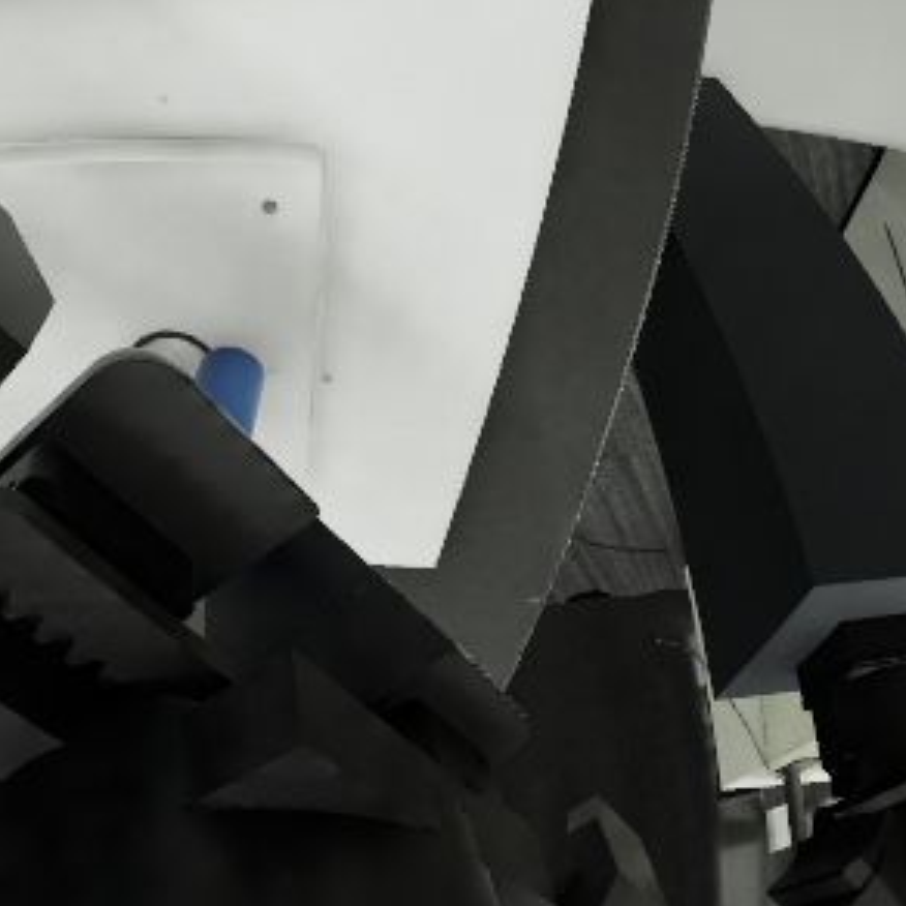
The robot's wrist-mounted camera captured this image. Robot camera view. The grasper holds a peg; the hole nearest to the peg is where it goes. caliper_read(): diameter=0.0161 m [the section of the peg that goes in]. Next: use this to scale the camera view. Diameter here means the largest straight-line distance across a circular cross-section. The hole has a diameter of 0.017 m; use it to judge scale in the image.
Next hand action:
Tilt the peg's back end 4° right and 9° to the far side, pivoting on its leading end. Move the peg 14 mm left and 4 mm to the far side. Then push it straight in.
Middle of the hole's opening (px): x=173, y=363
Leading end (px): x=231, y=373
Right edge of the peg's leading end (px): x=264, y=381
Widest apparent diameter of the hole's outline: 71 px
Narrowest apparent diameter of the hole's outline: 49 px
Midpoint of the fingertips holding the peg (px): x=218, y=450
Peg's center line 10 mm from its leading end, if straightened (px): x=226, y=405
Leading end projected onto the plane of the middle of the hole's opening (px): x=233, y=363
